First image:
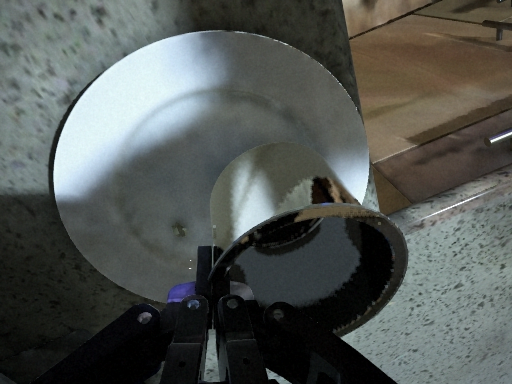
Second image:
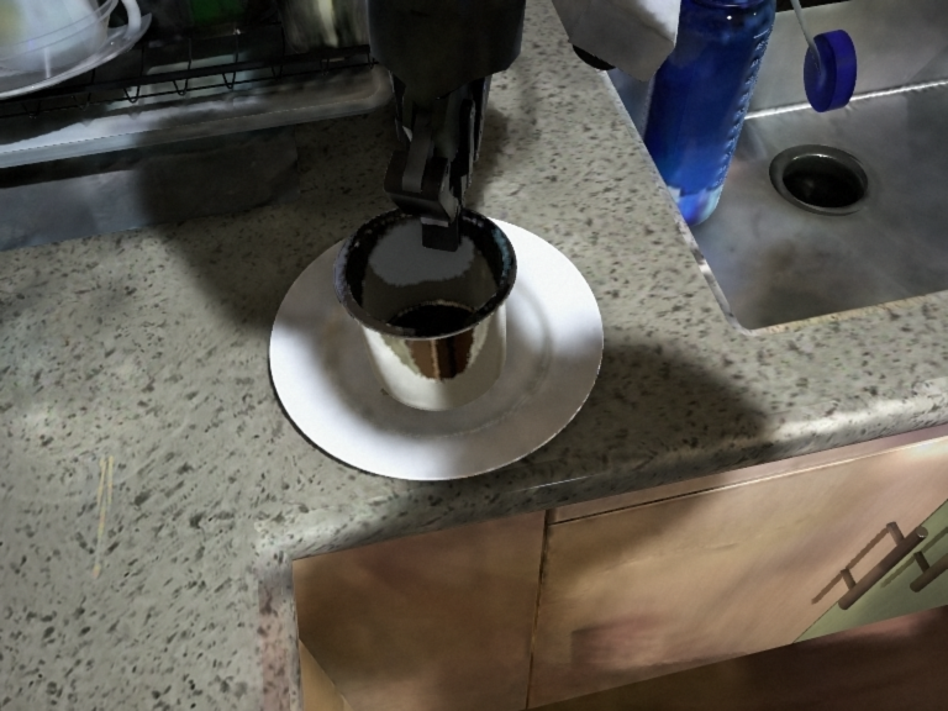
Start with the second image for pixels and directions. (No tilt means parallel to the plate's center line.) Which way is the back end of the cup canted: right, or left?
It's canted left.
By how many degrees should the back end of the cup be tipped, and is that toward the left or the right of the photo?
2°, toward the right.
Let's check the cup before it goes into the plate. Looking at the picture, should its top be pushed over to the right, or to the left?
Right
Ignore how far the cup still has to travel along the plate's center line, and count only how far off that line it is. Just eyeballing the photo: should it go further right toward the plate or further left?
It should go further left.
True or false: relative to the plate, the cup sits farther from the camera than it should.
False
